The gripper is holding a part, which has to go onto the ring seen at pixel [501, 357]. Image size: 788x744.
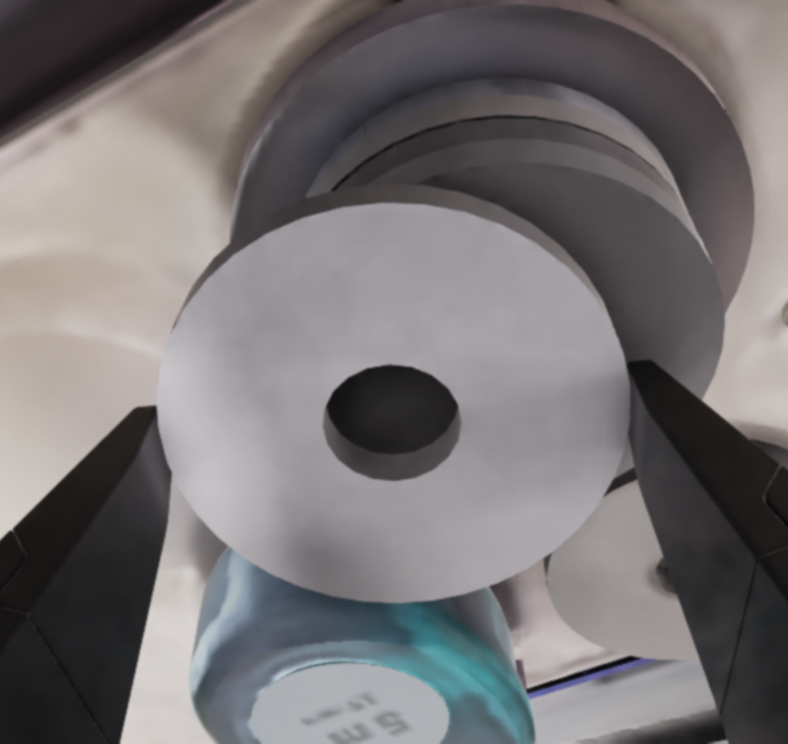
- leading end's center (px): (391, 399)
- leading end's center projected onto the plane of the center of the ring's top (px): (390, 359)
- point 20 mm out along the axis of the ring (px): (513, 437)

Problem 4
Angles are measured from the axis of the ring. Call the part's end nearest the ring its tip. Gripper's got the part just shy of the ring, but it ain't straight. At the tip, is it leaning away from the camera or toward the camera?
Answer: Away

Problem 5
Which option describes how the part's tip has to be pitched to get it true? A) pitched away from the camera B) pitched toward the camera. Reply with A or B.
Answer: B
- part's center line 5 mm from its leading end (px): (391, 415)

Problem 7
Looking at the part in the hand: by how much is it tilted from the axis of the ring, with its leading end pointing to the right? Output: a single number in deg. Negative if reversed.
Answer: 0
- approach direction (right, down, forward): [0.01, -0.63, 0.77]
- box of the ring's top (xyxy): [283, 161, 725, 508]
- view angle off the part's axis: 32 degrees
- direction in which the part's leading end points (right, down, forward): [0.03, -0.50, 0.86]
